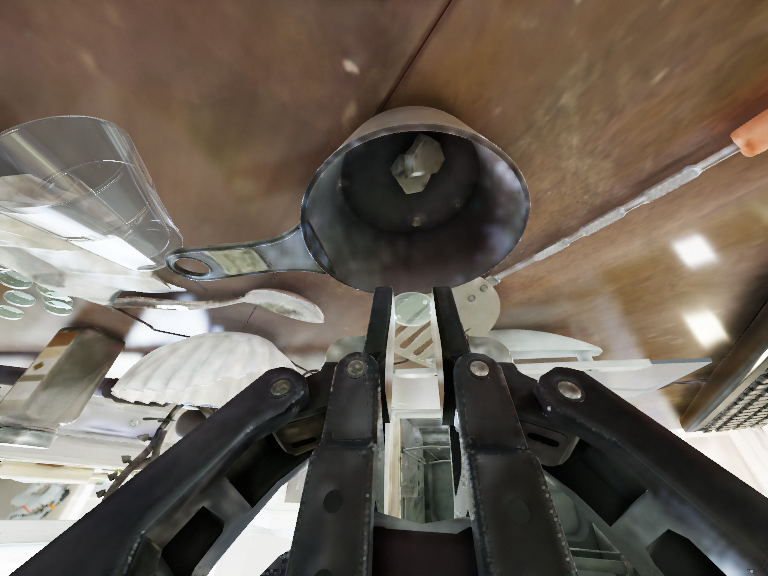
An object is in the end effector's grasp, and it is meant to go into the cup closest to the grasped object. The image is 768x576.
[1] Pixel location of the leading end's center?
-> (411, 302)
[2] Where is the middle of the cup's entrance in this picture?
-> (411, 238)
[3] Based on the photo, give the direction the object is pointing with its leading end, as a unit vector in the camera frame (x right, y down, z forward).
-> [0.04, -0.81, 0.58]
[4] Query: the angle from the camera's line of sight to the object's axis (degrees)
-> 57°
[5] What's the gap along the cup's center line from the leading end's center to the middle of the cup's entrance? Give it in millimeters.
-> 20 mm
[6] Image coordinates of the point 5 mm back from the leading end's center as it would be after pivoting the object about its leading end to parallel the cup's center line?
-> (411, 312)
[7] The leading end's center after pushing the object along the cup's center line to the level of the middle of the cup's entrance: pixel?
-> (411, 264)
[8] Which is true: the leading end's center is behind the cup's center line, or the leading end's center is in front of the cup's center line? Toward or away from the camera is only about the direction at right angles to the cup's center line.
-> Behind
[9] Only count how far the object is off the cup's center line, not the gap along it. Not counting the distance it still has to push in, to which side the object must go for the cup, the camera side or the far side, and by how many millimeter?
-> To the camera side, 16 mm.
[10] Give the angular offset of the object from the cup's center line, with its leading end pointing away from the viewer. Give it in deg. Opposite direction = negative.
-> -1
